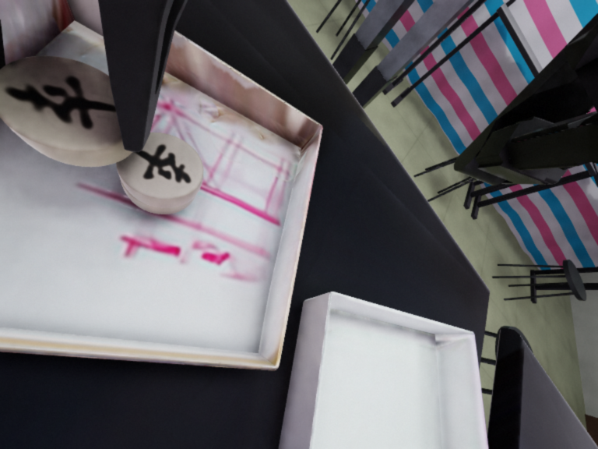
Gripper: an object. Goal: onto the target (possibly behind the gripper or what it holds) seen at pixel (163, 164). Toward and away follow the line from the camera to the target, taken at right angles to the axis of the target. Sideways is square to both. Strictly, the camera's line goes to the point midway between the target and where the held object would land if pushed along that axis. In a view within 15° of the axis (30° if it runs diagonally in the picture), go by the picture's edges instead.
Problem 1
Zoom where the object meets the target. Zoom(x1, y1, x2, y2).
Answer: zoom(0, 0, 340, 340)
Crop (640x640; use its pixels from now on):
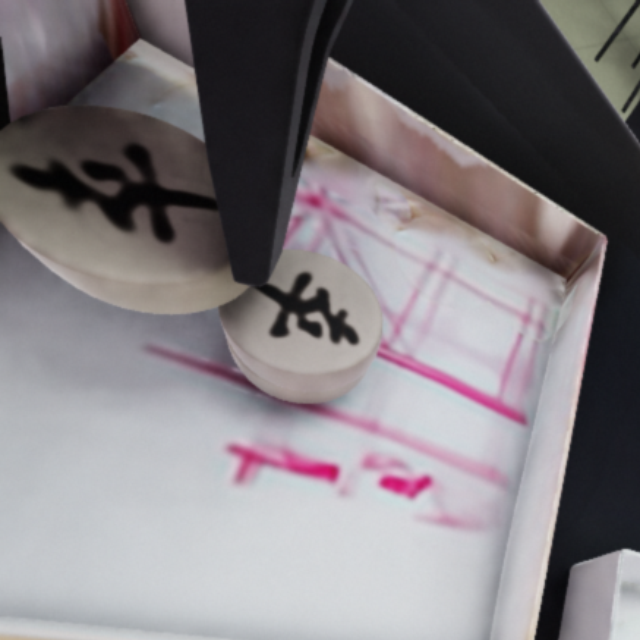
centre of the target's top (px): [307, 308]
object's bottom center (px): [161, 237]
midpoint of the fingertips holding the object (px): [129, 244]
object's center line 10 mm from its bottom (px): [134, 194]
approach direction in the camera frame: [-0.49, 0.26, 0.83]
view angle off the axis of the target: 29°
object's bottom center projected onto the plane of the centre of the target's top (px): [171, 256]
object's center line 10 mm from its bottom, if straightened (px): [135, 190]

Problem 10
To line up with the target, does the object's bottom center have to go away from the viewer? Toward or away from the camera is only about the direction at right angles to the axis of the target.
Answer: no

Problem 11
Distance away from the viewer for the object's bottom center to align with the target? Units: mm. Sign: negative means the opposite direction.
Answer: -11.8
